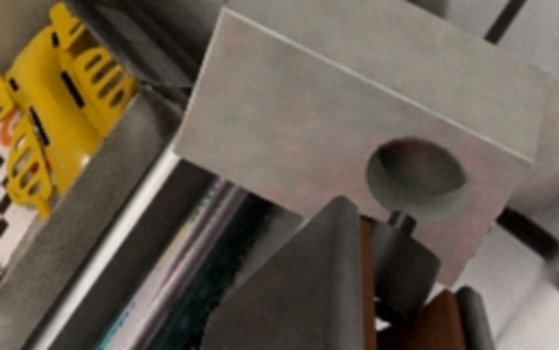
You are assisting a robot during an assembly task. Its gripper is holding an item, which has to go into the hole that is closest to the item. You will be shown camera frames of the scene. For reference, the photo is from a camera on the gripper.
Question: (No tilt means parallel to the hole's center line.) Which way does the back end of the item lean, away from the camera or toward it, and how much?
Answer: Away from the camera, 33.7 degrees.
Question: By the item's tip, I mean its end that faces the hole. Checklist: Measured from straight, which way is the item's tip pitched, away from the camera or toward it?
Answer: The tip is pitched 33.7° toward the camera.
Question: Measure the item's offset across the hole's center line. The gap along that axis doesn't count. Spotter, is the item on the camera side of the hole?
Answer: Yes
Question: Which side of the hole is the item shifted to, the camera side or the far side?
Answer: The camera side, 8.0 mm.
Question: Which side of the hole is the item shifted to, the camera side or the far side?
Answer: The camera side, 8.0 mm.
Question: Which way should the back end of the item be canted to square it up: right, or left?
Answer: It should be canted right.
